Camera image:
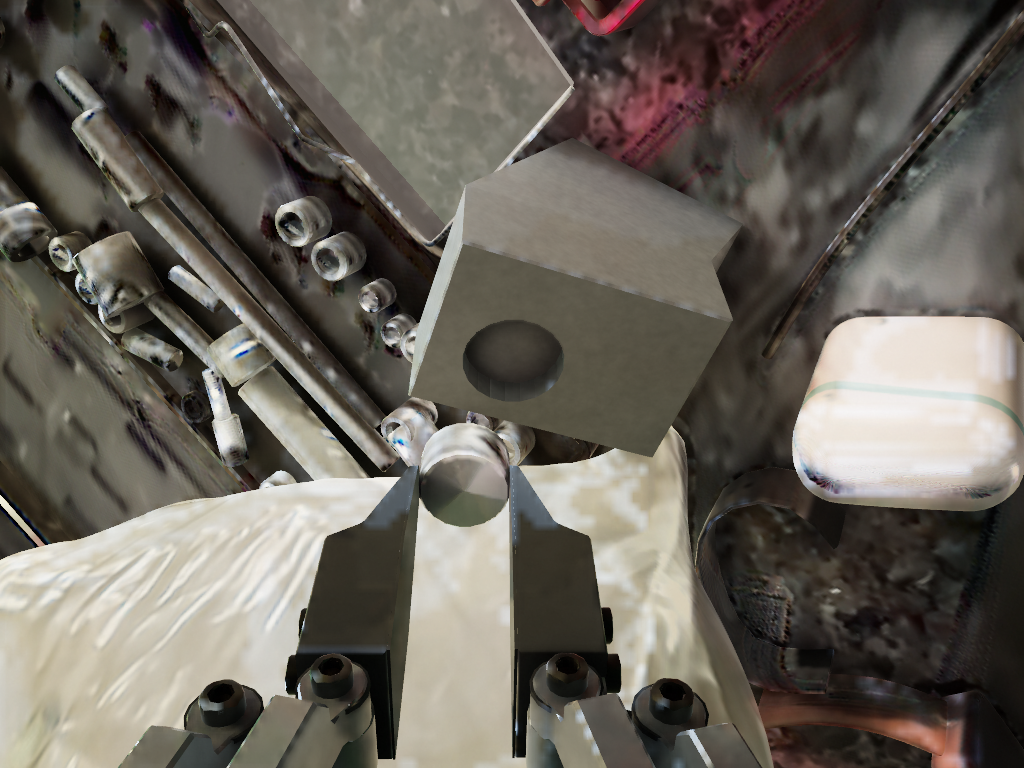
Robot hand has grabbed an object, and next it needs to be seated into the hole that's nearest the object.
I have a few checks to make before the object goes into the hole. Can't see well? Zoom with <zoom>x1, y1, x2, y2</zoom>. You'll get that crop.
<zoom>370, 290, 680, 600</zoom>
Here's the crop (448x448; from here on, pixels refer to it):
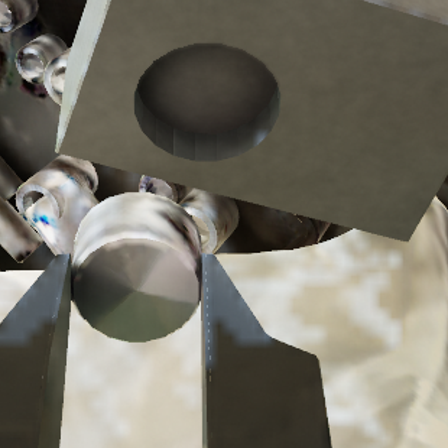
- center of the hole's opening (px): (207, 104)
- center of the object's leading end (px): (138, 244)
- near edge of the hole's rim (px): (209, 42)
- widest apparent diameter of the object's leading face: 126 px
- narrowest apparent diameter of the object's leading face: 106 px
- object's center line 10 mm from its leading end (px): (136, 282)
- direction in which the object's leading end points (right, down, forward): [-0.02, -0.46, 0.89]
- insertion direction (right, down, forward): [-0.01, -0.61, 0.79]
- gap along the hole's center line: 24 mm
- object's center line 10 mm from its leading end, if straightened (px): (136, 293)
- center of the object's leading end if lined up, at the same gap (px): (209, 205)
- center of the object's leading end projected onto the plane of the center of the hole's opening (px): (143, 141)
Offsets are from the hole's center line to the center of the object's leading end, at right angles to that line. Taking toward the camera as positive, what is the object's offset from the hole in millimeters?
-8 mm
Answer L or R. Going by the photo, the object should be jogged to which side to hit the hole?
R
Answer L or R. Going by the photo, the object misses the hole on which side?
L
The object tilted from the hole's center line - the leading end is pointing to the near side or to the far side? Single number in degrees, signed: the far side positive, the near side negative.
11
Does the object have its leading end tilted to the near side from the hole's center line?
no
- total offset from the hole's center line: 13 mm
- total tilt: 11°
